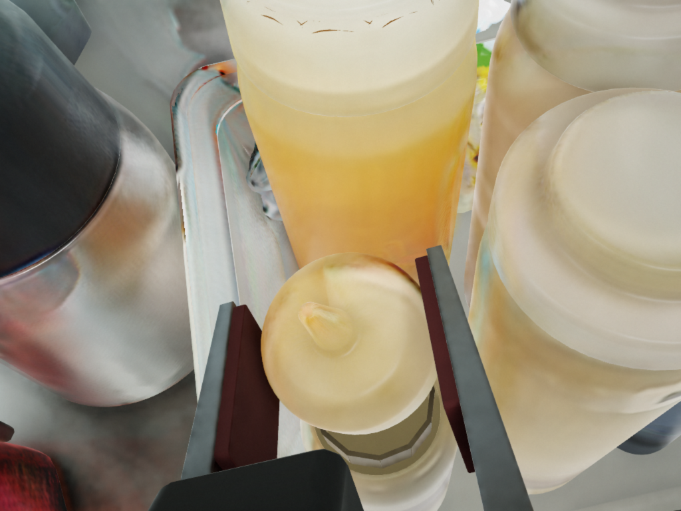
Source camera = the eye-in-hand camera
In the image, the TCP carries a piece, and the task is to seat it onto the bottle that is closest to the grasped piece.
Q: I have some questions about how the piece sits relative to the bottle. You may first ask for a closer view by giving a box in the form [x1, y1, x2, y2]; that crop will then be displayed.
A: [230, 181, 560, 511]
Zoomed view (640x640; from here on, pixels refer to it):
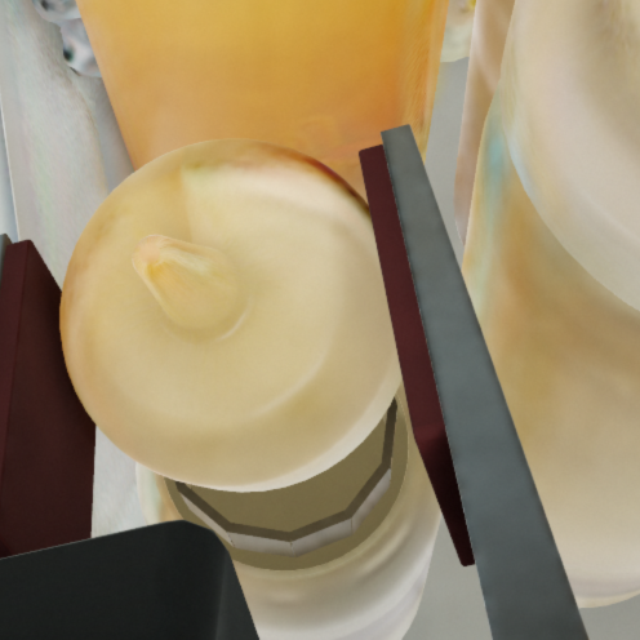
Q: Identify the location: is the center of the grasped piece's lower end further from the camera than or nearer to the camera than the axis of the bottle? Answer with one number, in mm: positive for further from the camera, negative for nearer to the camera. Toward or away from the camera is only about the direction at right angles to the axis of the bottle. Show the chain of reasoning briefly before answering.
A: Bottom at [248, 322], bottle at [276, 417]
Gap along the axis ≈ 35.0 mm
Pushed straight on, it lands at [269, 399]
Its miss has a component of 20.0 px further from the camera
Scale that way ≈ 6.42 px/mm
Offset = 20.0 / 6.42 = 3.1 mm
Answer: 3.1
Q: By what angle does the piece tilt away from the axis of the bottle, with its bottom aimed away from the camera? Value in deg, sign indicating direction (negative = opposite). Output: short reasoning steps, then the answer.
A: Bottom at [248, 322]
30 mm back along its center line: [181, 276]
If it were straight, that would be at [223, 228]
The difference has a component of 32.1 px nearer to the camera
At about 8.53 px/mm, that's 32.1 / 8.53 = 3.8 mm
Its rear end leans asin(3.8 / 30) = 7° that way, so its bottom points further from the camera
Answer: 7
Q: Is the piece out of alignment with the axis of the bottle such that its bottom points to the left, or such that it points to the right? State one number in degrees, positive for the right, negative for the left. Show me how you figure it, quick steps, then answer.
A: Bottom at [248, 322]
30 mm back along its center line: [181, 276]
If it were straight, that would be at [223, 228]
The difference has a component of 51.9 px to the left
At about 9.29 px/mm, that's 51.9 / 9.29 = 5.6 mm
Its rear end leans asin(5.6 / 30) = 11° that way, so its bottom points to the right
Answer: 11
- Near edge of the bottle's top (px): [308, 536]
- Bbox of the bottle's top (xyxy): [159, 305, 396, 540]
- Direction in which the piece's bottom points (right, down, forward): [0.26, 0.30, 0.92]
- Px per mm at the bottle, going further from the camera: 6.5
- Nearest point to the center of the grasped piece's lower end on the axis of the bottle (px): [257, 343]
